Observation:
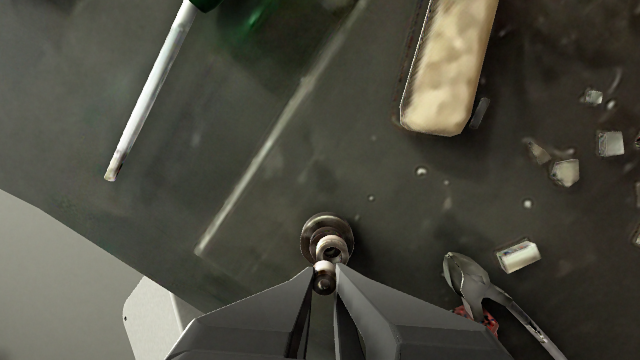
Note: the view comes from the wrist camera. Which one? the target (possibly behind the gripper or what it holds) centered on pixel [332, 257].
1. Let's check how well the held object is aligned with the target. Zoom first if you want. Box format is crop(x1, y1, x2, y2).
crop(280, 230, 380, 330)
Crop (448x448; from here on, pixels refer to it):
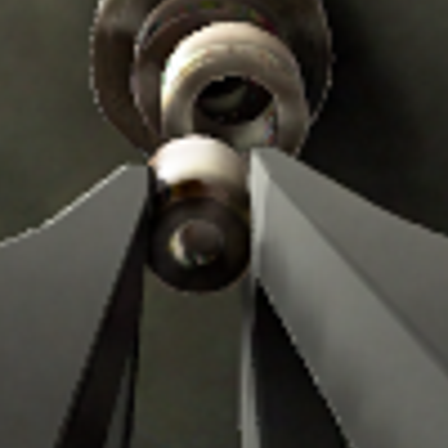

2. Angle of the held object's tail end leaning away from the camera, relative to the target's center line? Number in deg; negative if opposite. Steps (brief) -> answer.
Leading end at (197, 181)
10 mm back along its center line: (197, 239)
If it were straight, that would be at (197, 236)
The difference has a component of 2.4 px farther from the camera
At about 9.4 px/mm, that's 2.4 / 9.4 = 0.3 mm
Its tail end leans asin(0.3 / 10) = 2° that way, so its leading end points closer to the camera
Answer: 2

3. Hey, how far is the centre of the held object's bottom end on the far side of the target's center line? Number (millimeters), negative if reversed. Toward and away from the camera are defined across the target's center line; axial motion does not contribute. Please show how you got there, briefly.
Leading end at (197, 181), target at (234, 122)
Gap along the axis ≈ 4.0 mm
Pushed straight on, it lands at (197, 162)
Its miss has a component of 38.8 px farther from the camera
Scale that way ≈ 8.52 px/mm
Offset = 38.8 / 8.52 = 4.6 mm
Answer: 4.6

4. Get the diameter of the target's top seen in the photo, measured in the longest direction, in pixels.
147 px

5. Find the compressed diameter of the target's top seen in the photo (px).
136 px

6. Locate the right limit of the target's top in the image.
(309, 121)

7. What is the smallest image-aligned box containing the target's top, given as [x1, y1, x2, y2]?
[162, 53, 308, 189]

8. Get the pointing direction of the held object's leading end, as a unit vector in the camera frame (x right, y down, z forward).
[0.02, -0.21, 0.98]

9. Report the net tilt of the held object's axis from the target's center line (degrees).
1 deg
